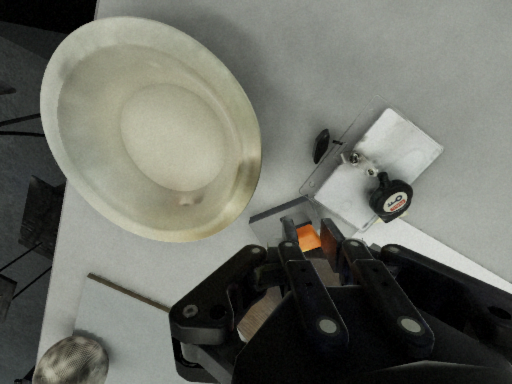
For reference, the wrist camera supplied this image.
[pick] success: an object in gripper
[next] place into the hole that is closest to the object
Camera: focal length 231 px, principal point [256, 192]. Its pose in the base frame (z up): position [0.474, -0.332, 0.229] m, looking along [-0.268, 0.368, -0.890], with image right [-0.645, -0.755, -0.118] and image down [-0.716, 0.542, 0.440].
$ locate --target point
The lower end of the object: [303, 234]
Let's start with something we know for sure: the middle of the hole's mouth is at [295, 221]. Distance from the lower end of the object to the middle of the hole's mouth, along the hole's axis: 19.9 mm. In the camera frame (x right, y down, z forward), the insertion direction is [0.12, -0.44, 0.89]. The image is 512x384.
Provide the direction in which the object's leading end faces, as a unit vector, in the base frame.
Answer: [0.03, 0.02, -1.00]
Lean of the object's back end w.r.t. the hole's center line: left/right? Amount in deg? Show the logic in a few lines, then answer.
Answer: Leading end at [303, 234]
10 mm back along its center line: [304, 242]
If it were straight, that would be at [304, 242]
The difference has a component of 0.4 px right
At about 1.35 px/mm, that's 0.4 / 1.35 = 0.3 mm
Its back end leans asin(0.3 / 10) = 2° that way, so its leading end points left
Final answer: right, 2°
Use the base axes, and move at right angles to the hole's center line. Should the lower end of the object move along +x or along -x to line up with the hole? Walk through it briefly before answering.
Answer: Move right ≈ -5.2 mm, along [-0.53, -0.85, 0.00]
Move to the far side ≈ 0.5 mm, along [-0.85, 0.53, 0.00]
x: -5.2 × -0.53 + 0.5 × -0.85 = 2.3 mm
Final answer: +x
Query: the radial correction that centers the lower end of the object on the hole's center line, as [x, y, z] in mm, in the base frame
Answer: [2.3, 4.7, 0.0]
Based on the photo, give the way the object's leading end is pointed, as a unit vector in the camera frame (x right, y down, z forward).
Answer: [0.09, -0.45, 0.89]
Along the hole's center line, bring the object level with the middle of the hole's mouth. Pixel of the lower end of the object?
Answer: [301, 220]
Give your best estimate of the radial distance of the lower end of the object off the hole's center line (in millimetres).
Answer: 5.2 mm
